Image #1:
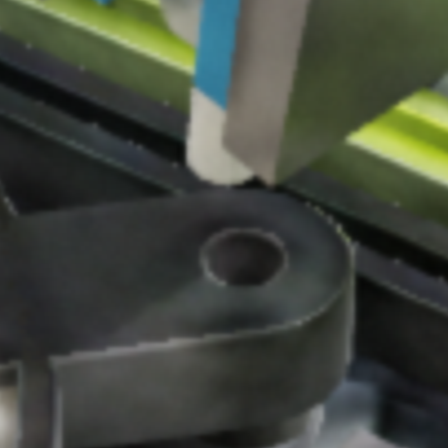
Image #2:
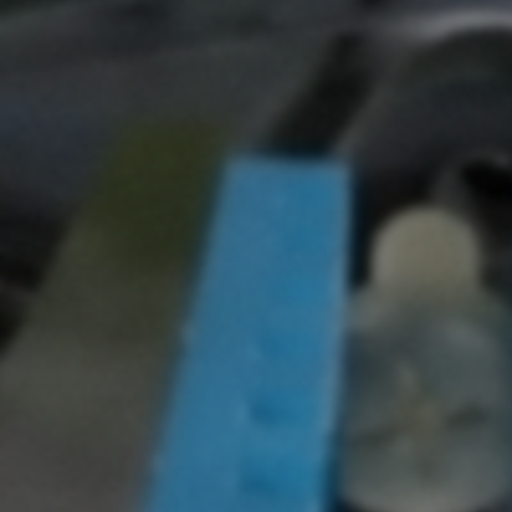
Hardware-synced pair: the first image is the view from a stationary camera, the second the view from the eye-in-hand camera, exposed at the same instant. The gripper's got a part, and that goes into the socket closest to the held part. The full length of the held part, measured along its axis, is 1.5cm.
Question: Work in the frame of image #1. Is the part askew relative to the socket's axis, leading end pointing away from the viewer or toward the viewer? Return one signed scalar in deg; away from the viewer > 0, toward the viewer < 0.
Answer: 6
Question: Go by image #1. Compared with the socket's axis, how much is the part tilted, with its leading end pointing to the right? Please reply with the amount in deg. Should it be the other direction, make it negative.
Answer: -3
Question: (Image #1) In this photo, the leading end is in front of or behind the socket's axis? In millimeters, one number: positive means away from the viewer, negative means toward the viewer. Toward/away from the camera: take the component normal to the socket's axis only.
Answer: 1
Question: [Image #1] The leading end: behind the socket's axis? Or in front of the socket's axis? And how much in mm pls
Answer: Behind, 1 mm
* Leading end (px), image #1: (223, 162)
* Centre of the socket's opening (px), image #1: (243, 257)
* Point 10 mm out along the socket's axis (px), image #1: (247, 116)
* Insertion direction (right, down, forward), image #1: [0.02, 0.77, 0.64]
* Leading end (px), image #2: (426, 252)
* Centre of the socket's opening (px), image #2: (484, 208)
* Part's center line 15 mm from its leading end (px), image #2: (421, 421)
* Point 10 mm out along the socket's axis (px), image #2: (455, 293)
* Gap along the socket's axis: 6 mm
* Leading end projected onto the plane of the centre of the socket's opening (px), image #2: (444, 205)
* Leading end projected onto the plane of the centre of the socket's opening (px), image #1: (222, 242)
